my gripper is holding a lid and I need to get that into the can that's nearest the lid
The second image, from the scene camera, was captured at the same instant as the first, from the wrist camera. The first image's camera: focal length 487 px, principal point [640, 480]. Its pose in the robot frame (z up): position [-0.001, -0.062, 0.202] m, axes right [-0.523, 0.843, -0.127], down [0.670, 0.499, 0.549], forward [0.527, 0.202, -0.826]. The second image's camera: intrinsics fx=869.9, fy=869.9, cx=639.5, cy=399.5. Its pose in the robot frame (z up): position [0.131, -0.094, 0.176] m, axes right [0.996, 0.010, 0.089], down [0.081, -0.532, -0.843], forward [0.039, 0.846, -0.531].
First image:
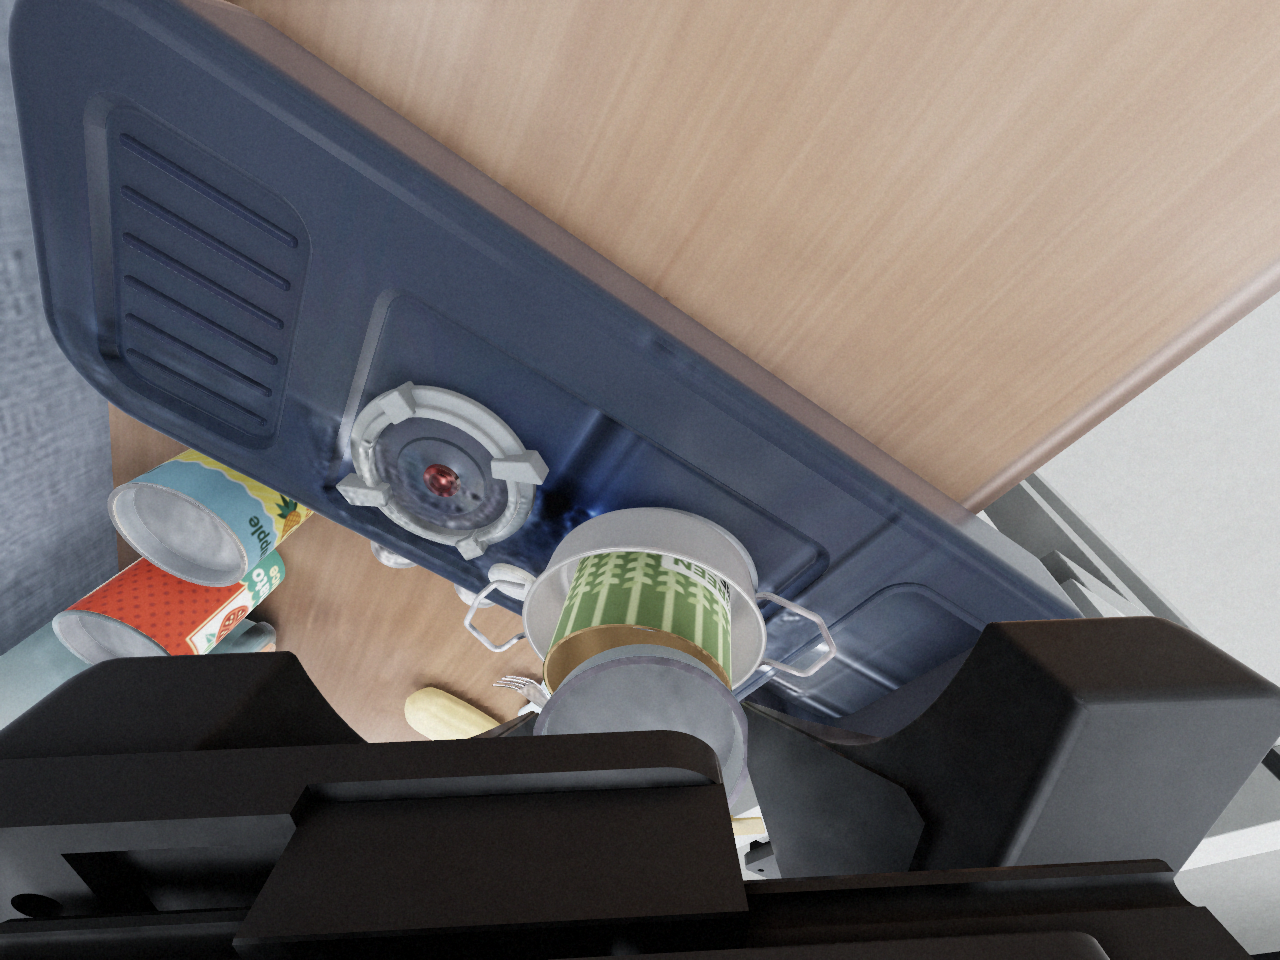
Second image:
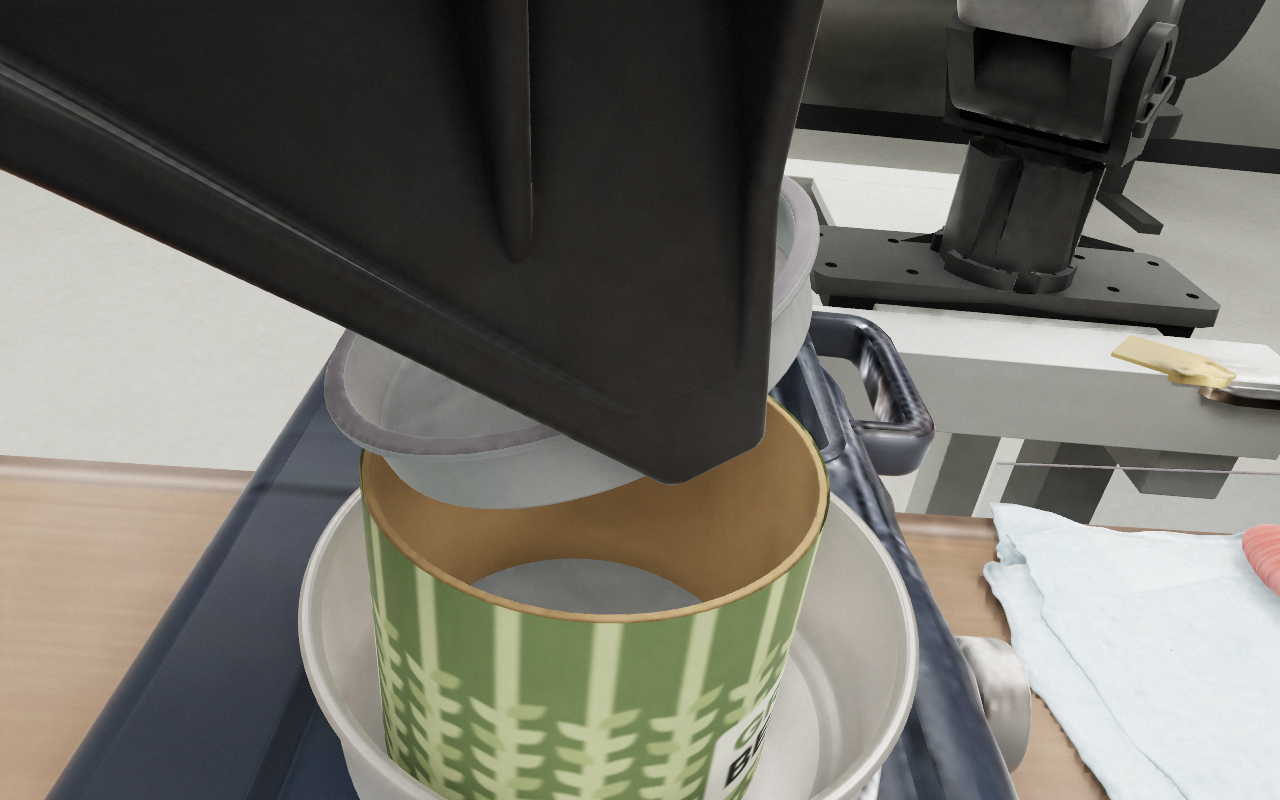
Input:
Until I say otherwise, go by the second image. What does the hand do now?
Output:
Tilt the lid's rear end 23° to the right and 4° further from the camera, pivoting on its leading end. Shift the lid 2.2 mm to the right and 3.0 mm nearer to the camera. Then guide it straight in.

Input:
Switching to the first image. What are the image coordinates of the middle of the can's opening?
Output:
[635, 687]

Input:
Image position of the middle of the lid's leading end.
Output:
[641, 730]

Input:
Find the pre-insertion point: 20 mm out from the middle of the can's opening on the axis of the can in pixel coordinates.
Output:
[626, 748]

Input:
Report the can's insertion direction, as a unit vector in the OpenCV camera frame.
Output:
[0.13, -0.55, 0.83]

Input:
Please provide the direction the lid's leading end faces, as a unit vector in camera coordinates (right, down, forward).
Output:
[-0.03, -0.20, 0.98]

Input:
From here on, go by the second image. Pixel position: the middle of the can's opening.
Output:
[599, 451]

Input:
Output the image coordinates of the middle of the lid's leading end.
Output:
[590, 348]

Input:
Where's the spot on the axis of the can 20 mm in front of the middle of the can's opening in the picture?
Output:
[610, 321]

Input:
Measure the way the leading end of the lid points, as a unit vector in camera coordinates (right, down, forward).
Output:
[0.31, 0.77, 0.56]

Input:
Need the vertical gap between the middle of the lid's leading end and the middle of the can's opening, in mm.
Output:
14.2 mm

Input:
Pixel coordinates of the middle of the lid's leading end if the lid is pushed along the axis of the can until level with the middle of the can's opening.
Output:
[584, 437]

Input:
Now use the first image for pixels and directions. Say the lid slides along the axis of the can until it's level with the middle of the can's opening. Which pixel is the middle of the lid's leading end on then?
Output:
[646, 688]

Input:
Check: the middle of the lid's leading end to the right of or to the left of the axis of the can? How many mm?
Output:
Right, 3.7 mm

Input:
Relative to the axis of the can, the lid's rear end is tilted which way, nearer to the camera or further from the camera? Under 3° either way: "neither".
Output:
Nearer

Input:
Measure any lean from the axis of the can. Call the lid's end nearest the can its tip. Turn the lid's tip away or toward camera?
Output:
toward

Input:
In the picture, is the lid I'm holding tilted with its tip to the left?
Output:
Yes

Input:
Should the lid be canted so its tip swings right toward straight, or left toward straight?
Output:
Right
